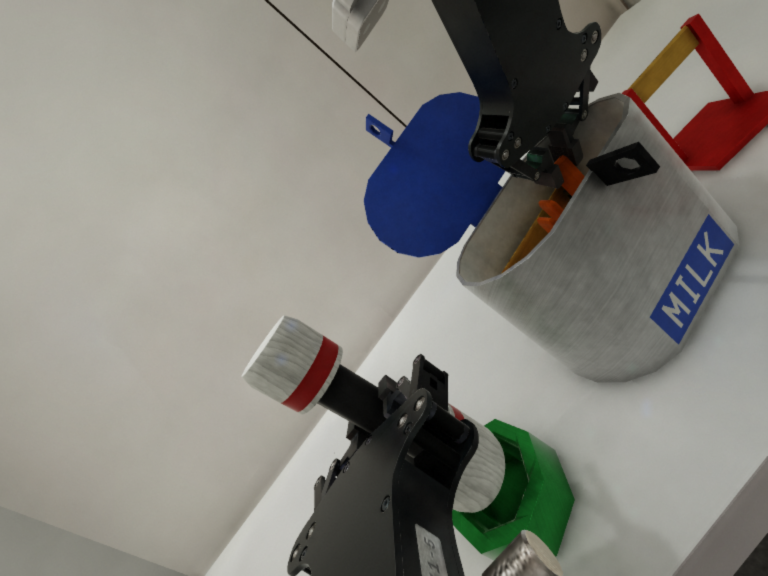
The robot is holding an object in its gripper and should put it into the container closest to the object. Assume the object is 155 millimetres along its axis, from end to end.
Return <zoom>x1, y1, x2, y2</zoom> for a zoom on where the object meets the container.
<zoom>220, 156, 640, 576</zoom>
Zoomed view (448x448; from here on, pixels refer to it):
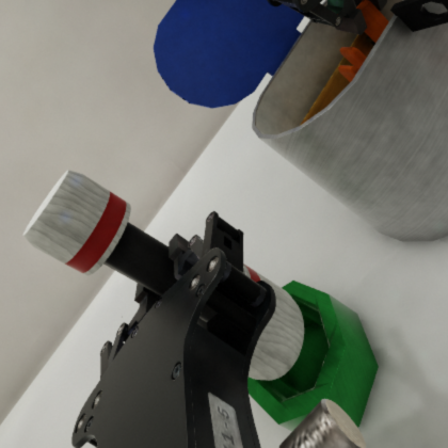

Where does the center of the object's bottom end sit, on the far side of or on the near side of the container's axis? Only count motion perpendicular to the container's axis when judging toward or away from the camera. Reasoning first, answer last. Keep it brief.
Leading end at (271, 333), container at (286, 343)
Gap along the axis ≈ 16.6 mm
Pushed straight in, it lands at (290, 345)
Its miss has a component of 4.7 px to the near side
Scale that way ≈ 1.29 px/mm
Offset = 4.7 / 1.29 = 3.6 mm
Final answer: Near side

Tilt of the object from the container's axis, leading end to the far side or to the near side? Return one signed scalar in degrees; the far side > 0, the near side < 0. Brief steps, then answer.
If it were straight, the object would be seen about 48° from end-on
It's seen about 47° from end-on
Its rear end leans 48 - 47 = 1° to the near side, so its leading end points to the far side
Final answer: 1
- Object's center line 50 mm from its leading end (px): (209, 297)
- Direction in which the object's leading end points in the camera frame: [0.78, 0.57, 0.27]
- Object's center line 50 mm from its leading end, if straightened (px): (208, 296)
